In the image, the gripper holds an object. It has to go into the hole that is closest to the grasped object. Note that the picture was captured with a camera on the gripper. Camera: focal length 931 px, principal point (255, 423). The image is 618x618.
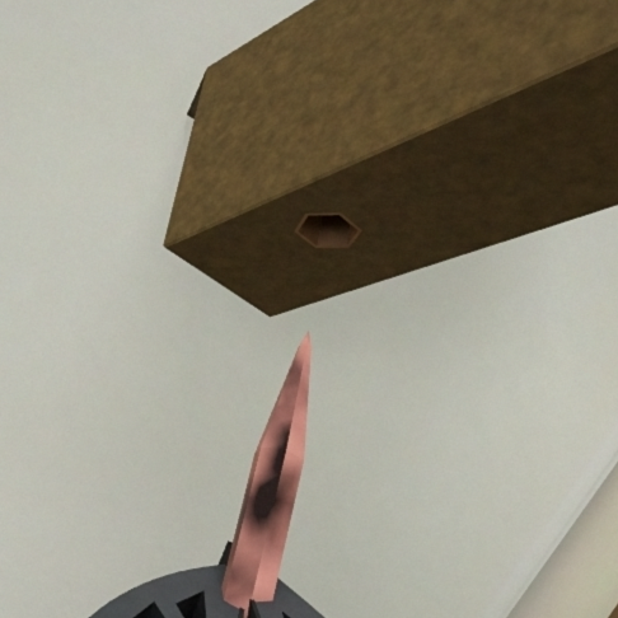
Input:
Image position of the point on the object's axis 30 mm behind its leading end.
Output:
(262, 526)
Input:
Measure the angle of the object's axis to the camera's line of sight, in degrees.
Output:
63°
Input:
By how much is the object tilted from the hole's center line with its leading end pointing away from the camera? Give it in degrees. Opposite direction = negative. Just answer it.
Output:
-1
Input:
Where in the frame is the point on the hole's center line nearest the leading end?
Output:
(309, 337)
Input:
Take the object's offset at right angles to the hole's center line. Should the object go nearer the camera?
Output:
No
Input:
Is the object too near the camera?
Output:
Yes
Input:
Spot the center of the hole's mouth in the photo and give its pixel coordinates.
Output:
(327, 230)
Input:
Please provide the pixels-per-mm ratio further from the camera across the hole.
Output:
3.7
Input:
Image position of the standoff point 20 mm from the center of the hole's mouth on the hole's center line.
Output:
(308, 344)
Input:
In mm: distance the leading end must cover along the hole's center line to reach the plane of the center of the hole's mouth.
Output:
18.7 mm
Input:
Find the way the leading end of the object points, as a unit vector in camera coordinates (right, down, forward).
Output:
[0.23, -0.91, 0.35]
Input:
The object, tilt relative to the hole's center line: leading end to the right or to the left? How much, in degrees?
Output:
Right, 3°
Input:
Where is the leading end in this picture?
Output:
(308, 330)
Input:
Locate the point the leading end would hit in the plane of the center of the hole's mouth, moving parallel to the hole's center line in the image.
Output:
(327, 222)
